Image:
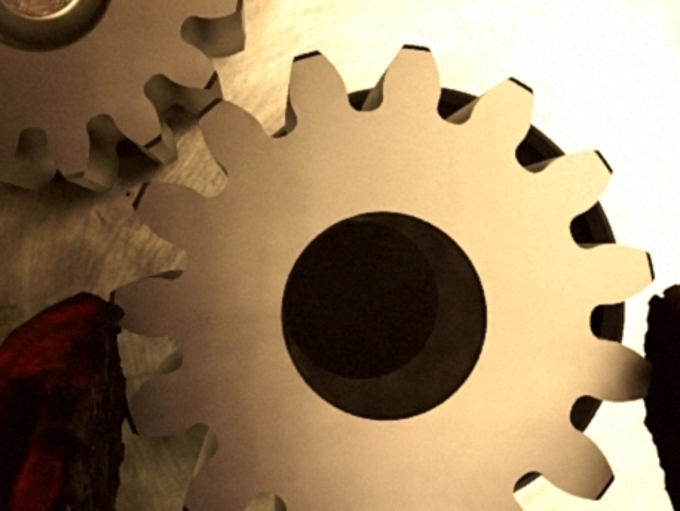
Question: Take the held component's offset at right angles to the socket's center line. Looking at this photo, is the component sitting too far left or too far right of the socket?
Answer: It's sitting too far left.
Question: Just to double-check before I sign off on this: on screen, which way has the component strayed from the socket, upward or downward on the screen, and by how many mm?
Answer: Upward, 0.6 mm
